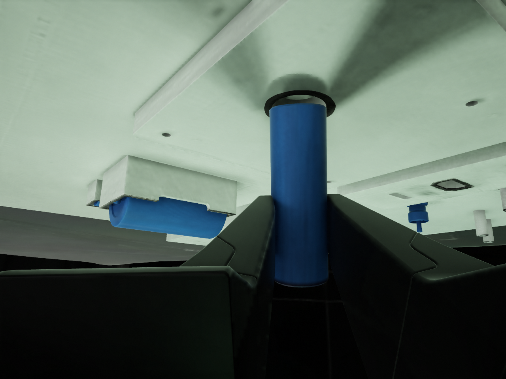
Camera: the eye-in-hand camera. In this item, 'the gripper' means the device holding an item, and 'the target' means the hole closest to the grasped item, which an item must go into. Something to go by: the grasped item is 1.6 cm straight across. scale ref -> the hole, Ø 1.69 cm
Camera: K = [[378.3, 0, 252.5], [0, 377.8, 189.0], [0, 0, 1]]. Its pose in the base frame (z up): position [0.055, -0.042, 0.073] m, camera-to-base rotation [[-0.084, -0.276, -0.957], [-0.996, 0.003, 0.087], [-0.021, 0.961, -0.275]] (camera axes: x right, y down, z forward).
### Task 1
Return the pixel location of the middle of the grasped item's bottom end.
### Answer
[297, 107]
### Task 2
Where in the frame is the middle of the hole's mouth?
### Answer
[298, 108]
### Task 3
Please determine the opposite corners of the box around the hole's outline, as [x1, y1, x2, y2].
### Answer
[271, 94, 326, 120]
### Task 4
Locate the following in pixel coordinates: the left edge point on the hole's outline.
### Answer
[271, 109]
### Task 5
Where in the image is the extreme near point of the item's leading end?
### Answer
[297, 103]
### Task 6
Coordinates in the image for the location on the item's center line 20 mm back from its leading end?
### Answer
[298, 178]
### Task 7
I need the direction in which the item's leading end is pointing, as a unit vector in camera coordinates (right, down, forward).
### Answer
[-0.02, -1.00, -0.06]
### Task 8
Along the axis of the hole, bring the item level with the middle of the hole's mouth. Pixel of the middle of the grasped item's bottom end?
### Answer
[297, 89]
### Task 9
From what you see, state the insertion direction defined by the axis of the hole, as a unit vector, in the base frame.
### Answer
[0.00, 0.00, -1.00]
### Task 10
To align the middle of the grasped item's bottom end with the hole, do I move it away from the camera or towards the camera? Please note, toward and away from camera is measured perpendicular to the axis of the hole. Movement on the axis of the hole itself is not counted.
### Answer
Away
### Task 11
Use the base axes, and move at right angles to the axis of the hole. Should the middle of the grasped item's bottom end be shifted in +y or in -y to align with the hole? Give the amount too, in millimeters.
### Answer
0.8 mm -y
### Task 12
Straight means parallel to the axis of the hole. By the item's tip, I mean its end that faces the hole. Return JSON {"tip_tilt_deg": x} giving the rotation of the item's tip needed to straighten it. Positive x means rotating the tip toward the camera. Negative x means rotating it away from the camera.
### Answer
{"tip_tilt_deg": -20}
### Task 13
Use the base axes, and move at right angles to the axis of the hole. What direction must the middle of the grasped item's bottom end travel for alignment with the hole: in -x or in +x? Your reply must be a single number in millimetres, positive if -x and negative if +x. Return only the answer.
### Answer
11.6
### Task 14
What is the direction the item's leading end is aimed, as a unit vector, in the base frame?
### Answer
[0.34, 0.02, -0.94]
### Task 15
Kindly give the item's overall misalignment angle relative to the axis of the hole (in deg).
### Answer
20
